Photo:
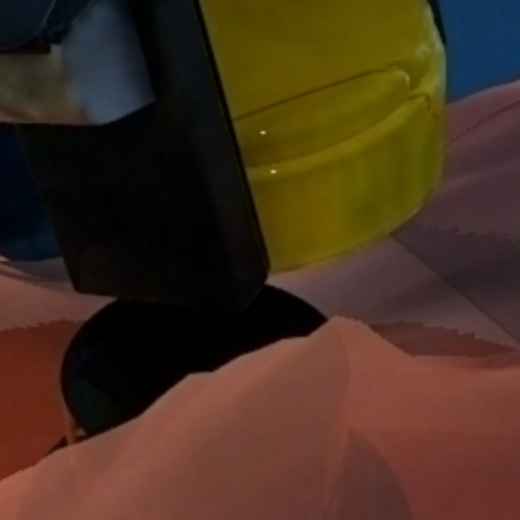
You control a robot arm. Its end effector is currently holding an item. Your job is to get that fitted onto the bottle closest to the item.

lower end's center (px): [260, 169]
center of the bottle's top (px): [202, 368]
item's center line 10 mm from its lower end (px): [250, 93]
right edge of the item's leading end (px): [444, 143]
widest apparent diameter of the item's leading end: 363 px
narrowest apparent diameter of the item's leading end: 196 px
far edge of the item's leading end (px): [258, 77]
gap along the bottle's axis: 16 mm
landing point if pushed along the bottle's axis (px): [261, 281]
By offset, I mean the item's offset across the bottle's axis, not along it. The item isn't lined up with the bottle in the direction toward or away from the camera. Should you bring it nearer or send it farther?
Nearer
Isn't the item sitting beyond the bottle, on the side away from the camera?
Yes
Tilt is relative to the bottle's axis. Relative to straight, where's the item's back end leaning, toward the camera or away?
It's leaning away from the camera.
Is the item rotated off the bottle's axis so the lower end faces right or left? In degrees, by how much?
6 degrees right
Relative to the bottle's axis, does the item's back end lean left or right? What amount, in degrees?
6 degrees left
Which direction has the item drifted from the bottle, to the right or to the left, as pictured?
It has drifted to the right.
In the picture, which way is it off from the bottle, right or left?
right
